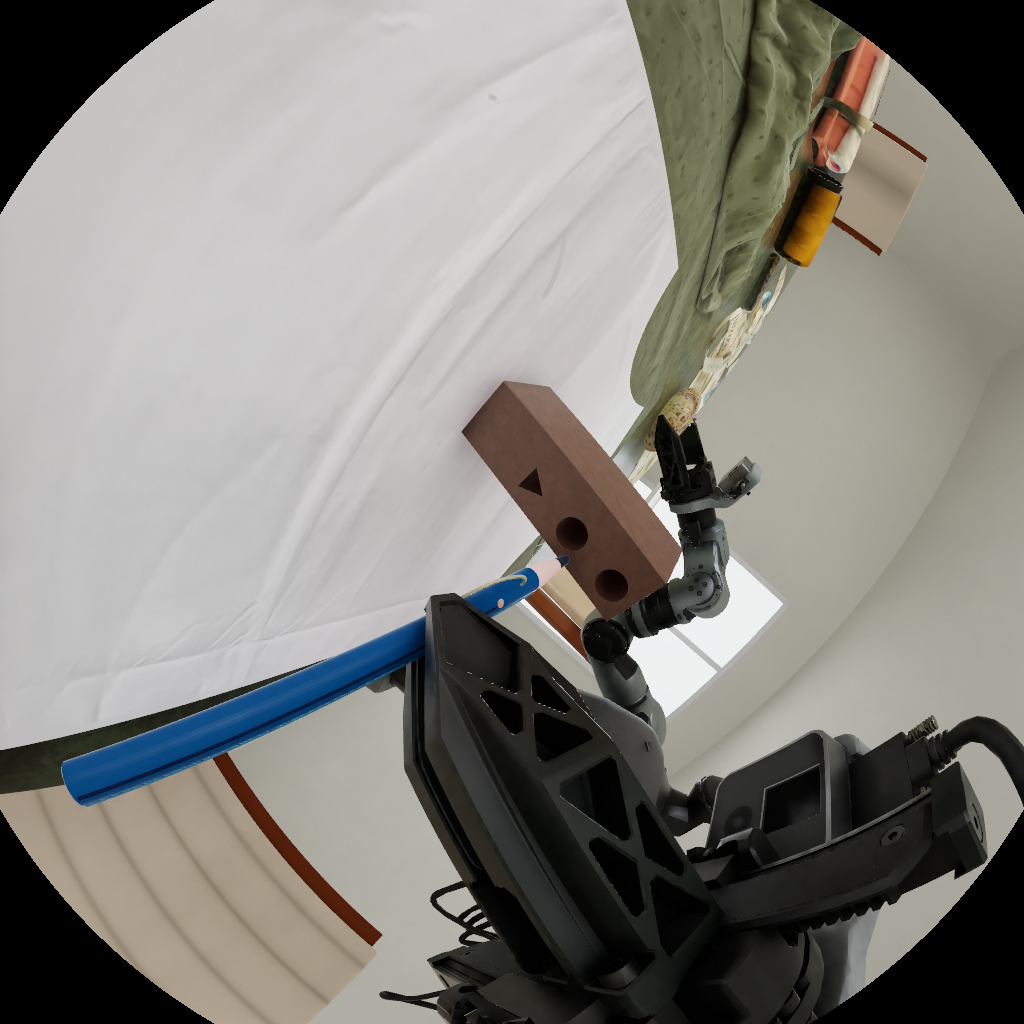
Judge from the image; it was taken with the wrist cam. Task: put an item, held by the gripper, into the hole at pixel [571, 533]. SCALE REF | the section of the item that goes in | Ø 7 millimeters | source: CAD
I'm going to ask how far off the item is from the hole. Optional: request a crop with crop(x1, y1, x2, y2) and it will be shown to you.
crop(490, 470, 640, 620)
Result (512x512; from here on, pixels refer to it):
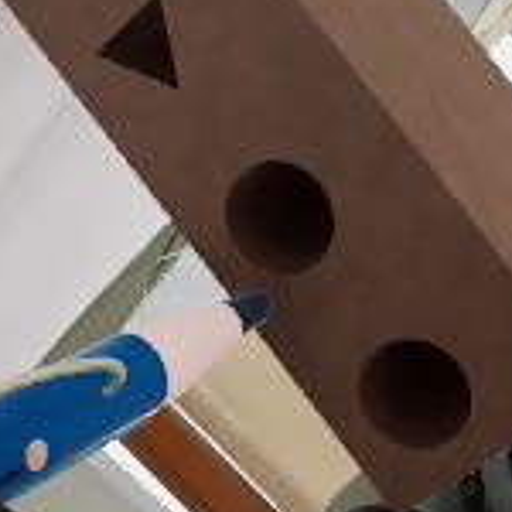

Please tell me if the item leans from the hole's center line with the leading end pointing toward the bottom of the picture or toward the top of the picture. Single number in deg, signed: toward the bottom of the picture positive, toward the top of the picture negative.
1

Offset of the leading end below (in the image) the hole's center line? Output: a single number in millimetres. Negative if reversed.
7.6

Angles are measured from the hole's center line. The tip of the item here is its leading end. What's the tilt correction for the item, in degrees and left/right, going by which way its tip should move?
6° left

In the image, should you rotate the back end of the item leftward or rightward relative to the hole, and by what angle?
Rightward, 6°

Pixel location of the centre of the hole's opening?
(278, 218)

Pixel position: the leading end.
(266, 300)

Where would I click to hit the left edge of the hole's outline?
(225, 209)

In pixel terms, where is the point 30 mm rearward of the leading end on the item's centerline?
(66, 409)

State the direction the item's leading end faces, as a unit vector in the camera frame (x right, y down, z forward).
[0.60, -0.18, 0.78]

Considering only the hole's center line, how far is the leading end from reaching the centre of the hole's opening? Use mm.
1.1 mm

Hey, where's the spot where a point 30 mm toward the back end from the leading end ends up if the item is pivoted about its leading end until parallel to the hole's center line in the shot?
(102, 423)

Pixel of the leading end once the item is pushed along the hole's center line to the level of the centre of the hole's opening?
(271, 296)

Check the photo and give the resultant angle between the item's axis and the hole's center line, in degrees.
6 degrees
